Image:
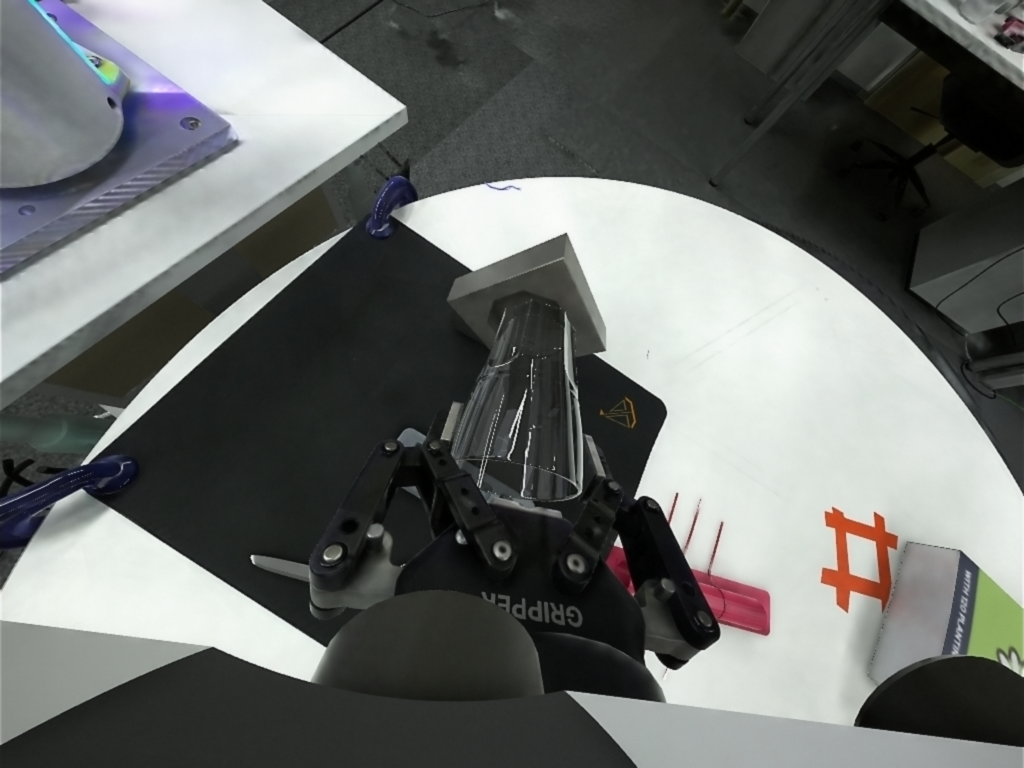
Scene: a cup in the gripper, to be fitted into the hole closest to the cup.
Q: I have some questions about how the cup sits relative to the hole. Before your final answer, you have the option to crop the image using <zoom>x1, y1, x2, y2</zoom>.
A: <zoom>390, 250, 730, 590</zoom>
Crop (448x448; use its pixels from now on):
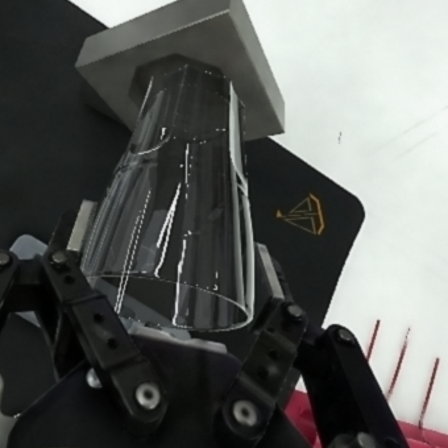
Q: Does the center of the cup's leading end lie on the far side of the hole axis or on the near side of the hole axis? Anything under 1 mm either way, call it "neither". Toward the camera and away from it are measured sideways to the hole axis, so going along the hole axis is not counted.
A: Near side
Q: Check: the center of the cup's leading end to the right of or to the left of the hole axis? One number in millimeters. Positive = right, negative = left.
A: 7.8
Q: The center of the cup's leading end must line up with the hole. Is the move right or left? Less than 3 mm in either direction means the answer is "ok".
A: Left
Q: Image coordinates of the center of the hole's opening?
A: (180, 97)
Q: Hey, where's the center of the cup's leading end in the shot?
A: (192, 103)
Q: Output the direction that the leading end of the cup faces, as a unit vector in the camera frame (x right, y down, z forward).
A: [0.17, -0.83, 0.53]
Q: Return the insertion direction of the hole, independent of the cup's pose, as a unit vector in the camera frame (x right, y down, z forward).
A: [0.16, -0.84, 0.53]
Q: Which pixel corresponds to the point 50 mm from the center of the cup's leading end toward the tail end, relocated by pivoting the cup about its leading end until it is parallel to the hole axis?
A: (181, 173)
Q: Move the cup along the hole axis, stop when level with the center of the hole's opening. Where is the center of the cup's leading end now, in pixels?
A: (194, 95)
